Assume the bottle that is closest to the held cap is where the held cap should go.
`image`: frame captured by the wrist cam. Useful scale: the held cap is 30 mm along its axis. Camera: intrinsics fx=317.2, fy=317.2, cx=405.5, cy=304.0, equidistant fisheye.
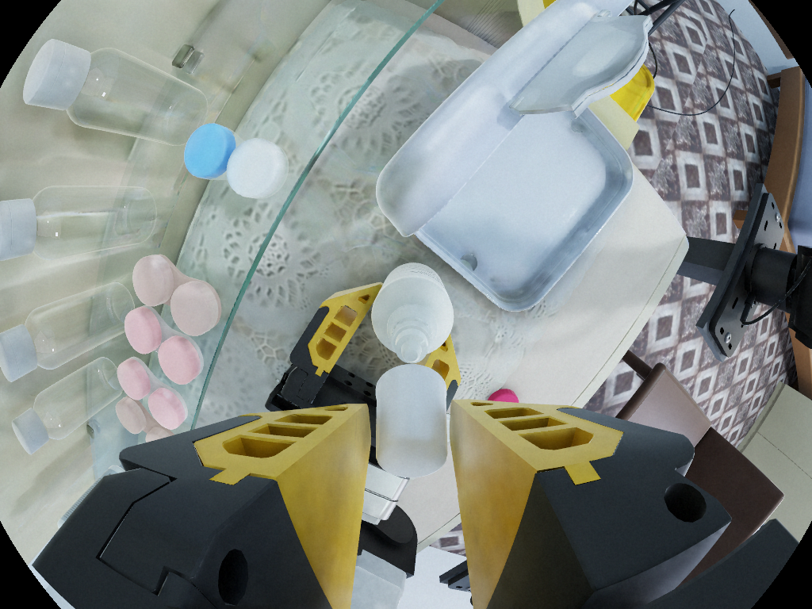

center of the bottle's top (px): (411, 355)
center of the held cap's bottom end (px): (411, 391)
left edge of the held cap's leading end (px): (375, 391)
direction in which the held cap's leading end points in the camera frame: [0.01, -0.43, 0.90]
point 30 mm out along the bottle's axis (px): (411, 396)
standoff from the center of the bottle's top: 14 mm
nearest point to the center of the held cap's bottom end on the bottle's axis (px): (411, 372)
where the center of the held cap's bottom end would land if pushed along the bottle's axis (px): (411, 373)
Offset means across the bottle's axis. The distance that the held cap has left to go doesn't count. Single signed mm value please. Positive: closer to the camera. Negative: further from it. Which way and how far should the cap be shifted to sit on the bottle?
8
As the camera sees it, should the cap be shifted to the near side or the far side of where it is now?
the near side
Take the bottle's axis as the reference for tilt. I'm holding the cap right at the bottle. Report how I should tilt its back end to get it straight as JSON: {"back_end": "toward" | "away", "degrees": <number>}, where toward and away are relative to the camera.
{"back_end": "toward", "degrees": 11}
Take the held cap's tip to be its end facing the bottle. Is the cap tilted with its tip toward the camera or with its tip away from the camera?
It's tilted 11° with its tip toward the camera.
